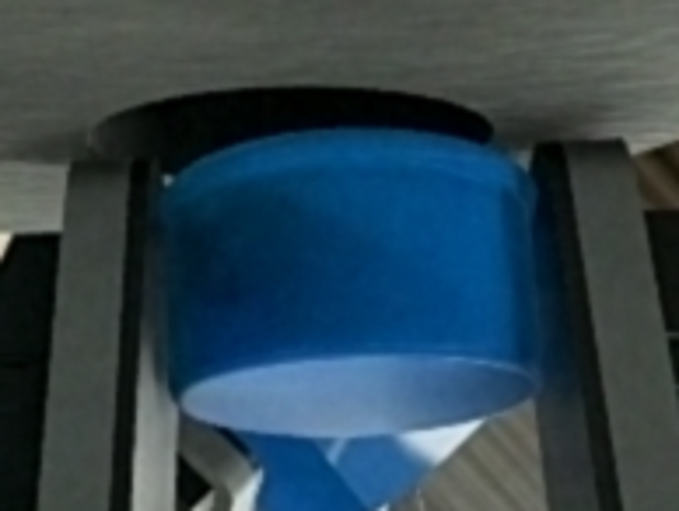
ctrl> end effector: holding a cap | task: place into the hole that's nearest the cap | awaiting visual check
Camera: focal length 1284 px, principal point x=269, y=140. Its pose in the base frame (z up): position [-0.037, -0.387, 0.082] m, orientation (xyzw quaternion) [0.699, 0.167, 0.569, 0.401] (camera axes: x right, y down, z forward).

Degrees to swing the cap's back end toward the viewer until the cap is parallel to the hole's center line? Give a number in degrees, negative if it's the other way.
-11

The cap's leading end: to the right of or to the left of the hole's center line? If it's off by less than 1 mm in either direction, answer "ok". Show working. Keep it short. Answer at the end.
Leading end at x=347, y=200, hole at x=291, y=142
Gap along the axis ≈ 4.8 mm
Pushed straight in, it lands at x=345, y=146
Its miss has a component of 53.9 px to the right
Scale that way ≈ 11.53 px/mm
Offset = 53.9 / 11.53 = 4.7 mm
So: right

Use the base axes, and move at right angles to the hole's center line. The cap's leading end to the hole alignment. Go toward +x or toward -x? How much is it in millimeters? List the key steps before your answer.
Move to the right ≈ -4.7 mm, along [0.27, 0.72, 0.64]
Move away from the viewer ≈ -2.1 mm, along [0.86, -0.48, 0.18]
x: -4.7 × 0.27 + -2.1 × 0.86 = -3.1 mm
So: 3.1 mm -x

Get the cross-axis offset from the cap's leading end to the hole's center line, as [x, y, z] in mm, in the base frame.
[-3.0, -2.4, -3.4]

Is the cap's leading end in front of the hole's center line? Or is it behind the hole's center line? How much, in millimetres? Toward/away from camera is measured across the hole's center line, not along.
2.1 mm behind

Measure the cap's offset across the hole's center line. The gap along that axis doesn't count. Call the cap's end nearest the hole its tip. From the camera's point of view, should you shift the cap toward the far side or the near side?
The near side

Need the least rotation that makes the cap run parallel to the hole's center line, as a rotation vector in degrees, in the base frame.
[3, 8, 7]
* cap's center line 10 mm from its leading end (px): x=351, y=311
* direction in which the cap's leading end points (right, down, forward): [-0.01, -0.90, 0.43]
